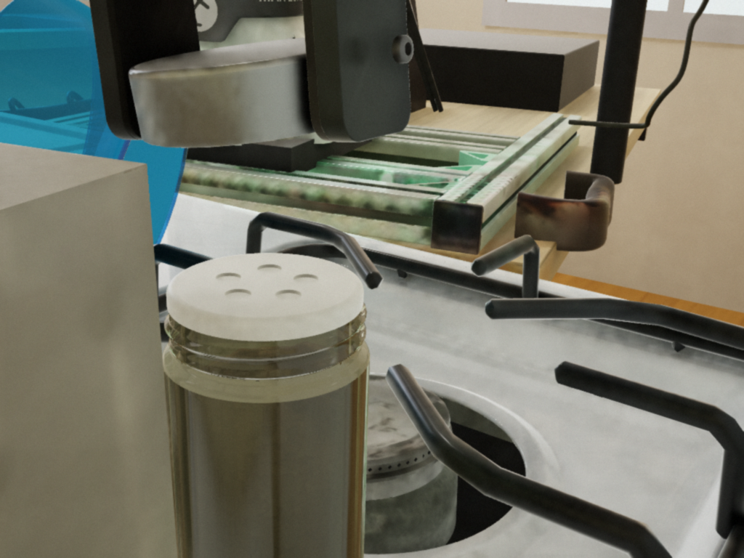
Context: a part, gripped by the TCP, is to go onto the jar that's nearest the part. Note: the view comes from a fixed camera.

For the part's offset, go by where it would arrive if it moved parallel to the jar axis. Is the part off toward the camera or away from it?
away
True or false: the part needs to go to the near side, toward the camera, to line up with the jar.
True
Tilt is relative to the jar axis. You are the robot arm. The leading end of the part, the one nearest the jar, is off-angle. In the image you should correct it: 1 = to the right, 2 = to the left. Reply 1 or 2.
2
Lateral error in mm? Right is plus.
-1 mm
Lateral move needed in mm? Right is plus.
1 mm
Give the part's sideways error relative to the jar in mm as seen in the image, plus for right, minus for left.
-1 mm
